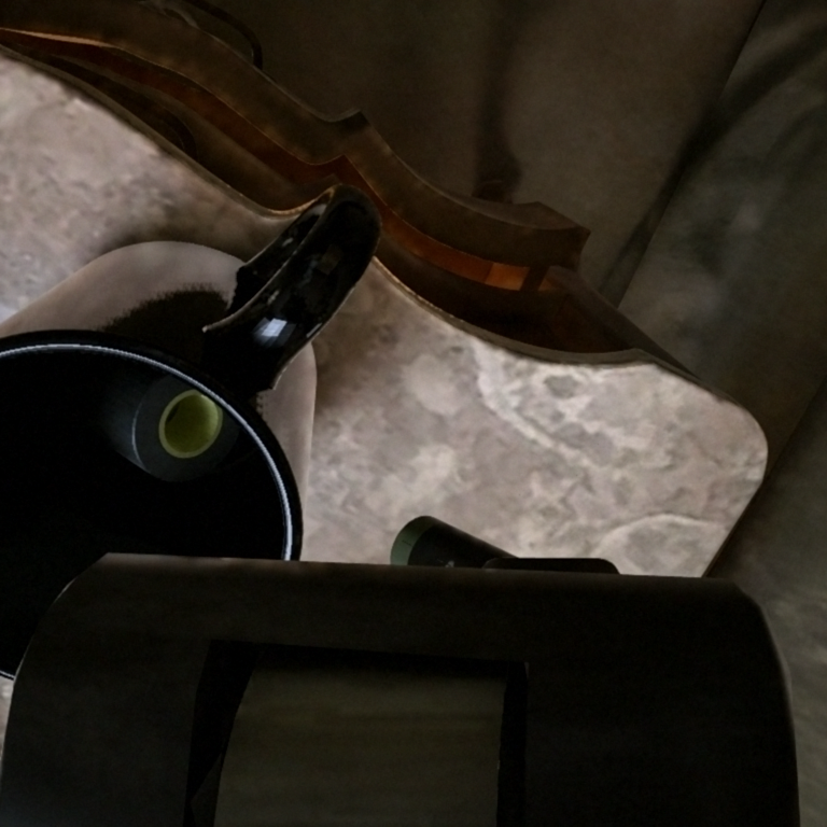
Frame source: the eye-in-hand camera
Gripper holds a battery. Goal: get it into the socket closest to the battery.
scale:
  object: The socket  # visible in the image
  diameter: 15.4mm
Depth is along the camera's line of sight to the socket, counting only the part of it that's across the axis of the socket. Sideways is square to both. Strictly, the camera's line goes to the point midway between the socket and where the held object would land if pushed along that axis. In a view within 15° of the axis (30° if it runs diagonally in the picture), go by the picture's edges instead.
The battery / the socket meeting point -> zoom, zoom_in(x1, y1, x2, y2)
zoom_in(70, 180, 580, 690)
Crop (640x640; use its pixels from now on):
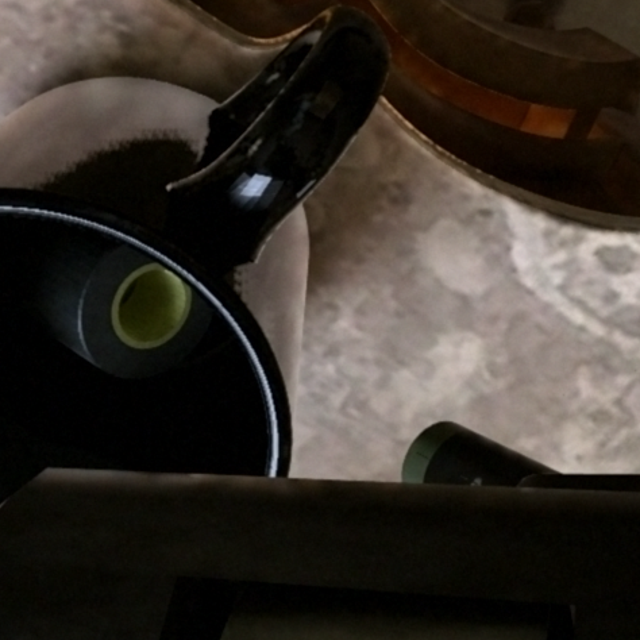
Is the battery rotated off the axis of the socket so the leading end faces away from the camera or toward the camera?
Away
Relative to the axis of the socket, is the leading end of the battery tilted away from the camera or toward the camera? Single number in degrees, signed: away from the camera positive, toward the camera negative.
9
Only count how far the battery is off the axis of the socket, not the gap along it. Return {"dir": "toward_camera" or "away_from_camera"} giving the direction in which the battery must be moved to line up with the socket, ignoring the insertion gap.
{"dir": "toward_camera"}
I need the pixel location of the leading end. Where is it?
(429, 460)
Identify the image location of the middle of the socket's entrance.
(152, 306)
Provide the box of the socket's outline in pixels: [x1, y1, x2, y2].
[118, 269, 185, 342]
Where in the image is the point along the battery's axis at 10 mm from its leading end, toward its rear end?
(473, 483)
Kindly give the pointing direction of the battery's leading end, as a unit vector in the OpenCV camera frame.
[-0.65, -0.22, 0.73]
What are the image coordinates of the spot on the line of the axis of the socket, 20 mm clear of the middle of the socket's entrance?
(211, 338)
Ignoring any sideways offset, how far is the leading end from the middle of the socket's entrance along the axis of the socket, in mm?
74.5 mm
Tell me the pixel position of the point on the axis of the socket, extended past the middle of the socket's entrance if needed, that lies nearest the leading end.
(418, 454)
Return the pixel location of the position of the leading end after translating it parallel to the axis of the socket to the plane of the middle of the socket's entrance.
(165, 312)
